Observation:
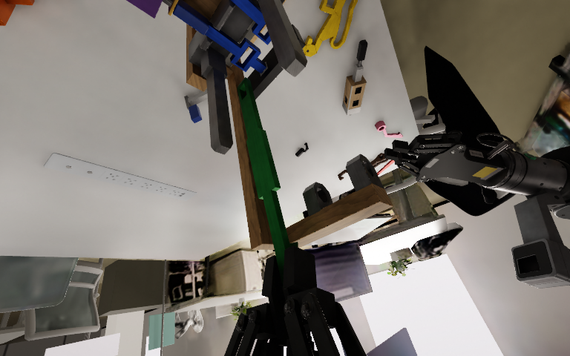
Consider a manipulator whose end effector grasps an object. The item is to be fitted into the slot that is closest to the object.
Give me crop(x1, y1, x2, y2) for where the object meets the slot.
crop(190, 20, 310, 140)
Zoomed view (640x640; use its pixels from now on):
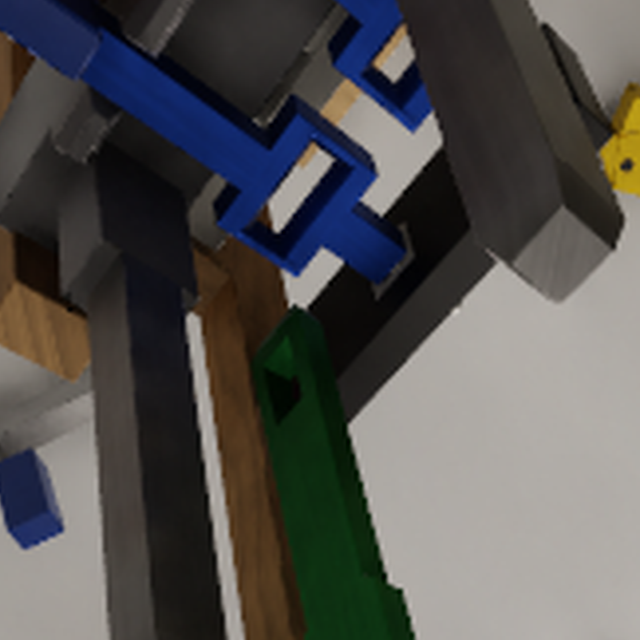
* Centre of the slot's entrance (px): (297, 200)
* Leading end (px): (281, 327)
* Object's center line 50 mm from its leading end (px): (340, 577)
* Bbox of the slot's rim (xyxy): [246, 141, 349, 255]
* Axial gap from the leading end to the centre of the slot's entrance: 22 mm
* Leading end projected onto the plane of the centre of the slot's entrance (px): (264, 239)
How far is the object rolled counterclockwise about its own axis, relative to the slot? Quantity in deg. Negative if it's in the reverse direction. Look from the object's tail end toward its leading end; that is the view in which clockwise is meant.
0
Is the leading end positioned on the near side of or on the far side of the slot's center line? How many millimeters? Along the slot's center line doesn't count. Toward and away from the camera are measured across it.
Far side, 5 mm
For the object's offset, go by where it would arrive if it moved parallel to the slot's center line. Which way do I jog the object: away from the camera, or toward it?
toward
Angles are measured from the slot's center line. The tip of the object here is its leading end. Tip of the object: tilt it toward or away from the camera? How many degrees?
Away, 3°
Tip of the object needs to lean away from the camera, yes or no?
Yes
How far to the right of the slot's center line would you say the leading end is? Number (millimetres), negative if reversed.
-6
